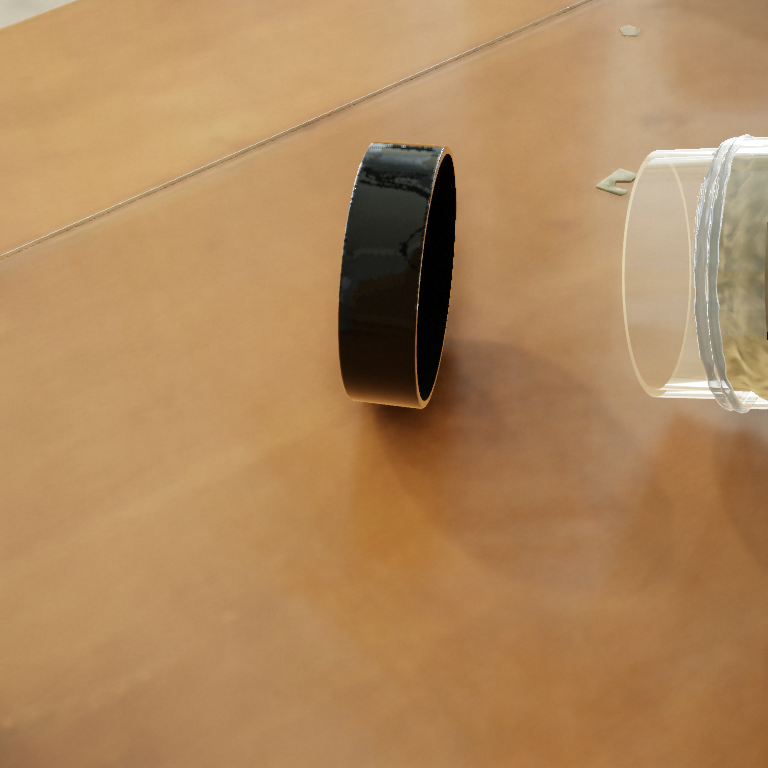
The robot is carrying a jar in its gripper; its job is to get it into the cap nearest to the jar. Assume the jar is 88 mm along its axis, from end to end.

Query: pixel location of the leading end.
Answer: [659, 274]

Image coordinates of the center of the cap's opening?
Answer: [437, 278]

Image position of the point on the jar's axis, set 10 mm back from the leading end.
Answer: [720, 274]

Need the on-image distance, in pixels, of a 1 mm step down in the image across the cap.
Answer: 6.0

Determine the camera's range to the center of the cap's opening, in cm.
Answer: 26.6 cm

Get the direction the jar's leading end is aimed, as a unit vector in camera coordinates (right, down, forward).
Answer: [-0.90, -0.03, 0.44]

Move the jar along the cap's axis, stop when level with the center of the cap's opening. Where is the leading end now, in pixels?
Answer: [437, 253]

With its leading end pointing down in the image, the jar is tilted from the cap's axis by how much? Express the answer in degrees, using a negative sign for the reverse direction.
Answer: 5

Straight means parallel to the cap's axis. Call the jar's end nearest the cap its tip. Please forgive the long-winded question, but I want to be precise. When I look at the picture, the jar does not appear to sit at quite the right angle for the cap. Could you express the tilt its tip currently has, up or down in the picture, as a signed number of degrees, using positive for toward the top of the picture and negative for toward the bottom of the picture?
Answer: -5°

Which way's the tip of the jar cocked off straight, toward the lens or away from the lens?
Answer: Away

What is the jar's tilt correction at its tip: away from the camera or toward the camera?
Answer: The tip needs 17° toward the camera.
